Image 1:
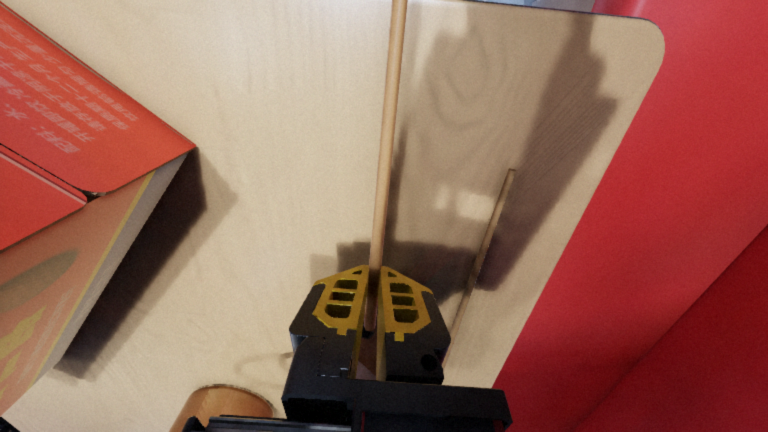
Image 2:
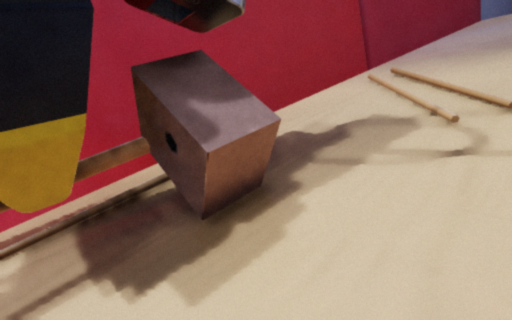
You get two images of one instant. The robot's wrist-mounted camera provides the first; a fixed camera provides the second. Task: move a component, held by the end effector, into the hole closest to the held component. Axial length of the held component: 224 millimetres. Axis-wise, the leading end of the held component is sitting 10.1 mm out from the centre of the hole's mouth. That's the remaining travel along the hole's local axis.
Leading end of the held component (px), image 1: [369, 326]
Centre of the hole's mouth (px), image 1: [365, 331]
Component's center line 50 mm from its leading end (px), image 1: [374, 269]
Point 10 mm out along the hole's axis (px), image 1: [366, 322]
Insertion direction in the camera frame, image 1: [-0.10, 0.85, 0.52]
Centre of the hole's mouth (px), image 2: [171, 142]
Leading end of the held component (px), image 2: [146, 144]
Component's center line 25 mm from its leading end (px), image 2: [86, 168]
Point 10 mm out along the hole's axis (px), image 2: [150, 151]
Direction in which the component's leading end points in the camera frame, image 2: [0.74, -0.40, 0.54]
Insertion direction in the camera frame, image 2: [0.75, -0.40, 0.53]
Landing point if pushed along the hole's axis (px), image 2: [167, 136]
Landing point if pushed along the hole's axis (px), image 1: [368, 336]
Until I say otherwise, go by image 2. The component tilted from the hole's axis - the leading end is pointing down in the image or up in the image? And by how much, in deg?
0°
